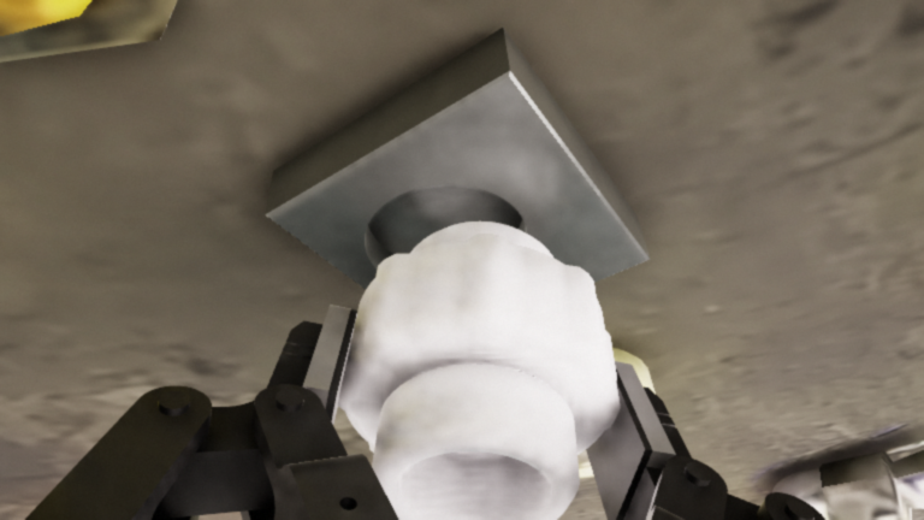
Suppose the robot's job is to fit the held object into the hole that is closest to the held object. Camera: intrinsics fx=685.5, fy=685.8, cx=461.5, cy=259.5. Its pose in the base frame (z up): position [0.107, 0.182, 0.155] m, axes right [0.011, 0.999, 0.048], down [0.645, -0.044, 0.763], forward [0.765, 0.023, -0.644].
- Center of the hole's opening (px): [446, 243]
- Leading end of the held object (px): [481, 276]
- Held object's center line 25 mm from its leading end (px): [478, 346]
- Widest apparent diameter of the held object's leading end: 149 px
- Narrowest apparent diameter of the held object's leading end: 109 px
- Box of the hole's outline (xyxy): [365, 184, 527, 293]
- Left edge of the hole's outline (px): [365, 249]
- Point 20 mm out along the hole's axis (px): [449, 301]
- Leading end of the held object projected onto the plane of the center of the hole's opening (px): [479, 254]
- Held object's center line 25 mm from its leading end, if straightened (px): [487, 354]

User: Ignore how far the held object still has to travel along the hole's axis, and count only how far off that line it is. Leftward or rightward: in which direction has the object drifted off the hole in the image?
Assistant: Rightward

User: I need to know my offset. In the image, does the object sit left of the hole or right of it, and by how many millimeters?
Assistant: Right of it, 8.9 mm

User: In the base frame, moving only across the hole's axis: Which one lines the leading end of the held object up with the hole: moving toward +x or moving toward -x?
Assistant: -x

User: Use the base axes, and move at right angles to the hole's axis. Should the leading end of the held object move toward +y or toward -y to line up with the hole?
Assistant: -y

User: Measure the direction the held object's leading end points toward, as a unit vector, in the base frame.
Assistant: [0.14, 0.09, -0.99]

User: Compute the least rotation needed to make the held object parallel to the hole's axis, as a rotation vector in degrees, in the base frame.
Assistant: [-5, 8, 0]

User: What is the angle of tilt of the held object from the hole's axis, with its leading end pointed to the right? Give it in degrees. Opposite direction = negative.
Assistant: 5

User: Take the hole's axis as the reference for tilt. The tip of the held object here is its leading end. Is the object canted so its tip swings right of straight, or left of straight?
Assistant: Right

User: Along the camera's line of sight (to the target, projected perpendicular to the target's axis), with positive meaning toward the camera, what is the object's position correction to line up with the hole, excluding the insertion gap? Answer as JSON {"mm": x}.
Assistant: {"mm": 5.2}

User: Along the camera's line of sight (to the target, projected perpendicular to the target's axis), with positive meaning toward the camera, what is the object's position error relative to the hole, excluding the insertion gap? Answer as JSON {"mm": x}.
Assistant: {"mm": -5.2}

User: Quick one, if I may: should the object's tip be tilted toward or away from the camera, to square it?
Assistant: Toward

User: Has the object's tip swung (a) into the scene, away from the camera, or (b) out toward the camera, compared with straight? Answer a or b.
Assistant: a
